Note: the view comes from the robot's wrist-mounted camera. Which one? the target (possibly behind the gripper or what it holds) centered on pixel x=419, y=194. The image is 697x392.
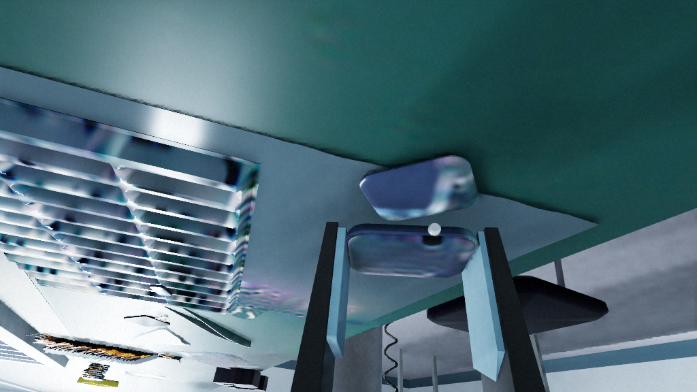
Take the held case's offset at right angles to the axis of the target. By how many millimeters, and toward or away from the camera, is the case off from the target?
8.0 mm toward the camera.
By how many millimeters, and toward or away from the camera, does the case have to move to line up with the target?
8.0 mm away from the camera.
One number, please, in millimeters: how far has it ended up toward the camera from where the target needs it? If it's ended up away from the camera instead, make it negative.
+8.0 mm
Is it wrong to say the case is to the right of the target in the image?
Yes
